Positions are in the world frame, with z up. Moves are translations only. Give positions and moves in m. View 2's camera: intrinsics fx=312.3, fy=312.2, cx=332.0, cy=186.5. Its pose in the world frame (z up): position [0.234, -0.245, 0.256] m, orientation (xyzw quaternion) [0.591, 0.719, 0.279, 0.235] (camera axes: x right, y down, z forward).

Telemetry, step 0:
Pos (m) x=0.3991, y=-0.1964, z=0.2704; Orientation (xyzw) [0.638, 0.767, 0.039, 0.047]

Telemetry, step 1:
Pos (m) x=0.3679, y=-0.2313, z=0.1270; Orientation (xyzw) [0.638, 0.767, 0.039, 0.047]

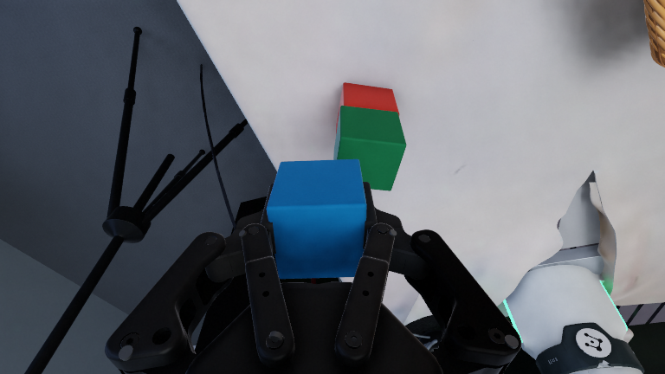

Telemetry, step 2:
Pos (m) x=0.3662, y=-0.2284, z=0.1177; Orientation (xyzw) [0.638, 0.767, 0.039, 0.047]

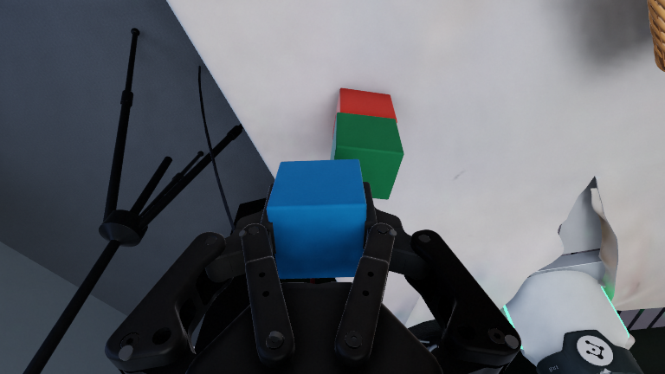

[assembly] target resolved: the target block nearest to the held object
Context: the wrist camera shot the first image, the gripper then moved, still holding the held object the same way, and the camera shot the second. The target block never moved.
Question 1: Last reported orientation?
[0.638, 0.767, 0.039, 0.047]

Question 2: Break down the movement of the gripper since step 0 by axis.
x=-0.0329, y=-0.0320, z=-0.1527

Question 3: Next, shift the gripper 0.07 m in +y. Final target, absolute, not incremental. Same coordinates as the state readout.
x=0.3662, y=-0.1584, z=0.1177

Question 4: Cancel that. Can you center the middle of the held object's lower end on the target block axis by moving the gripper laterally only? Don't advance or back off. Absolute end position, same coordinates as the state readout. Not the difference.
x=0.3749, y=-0.1946, z=0.1177
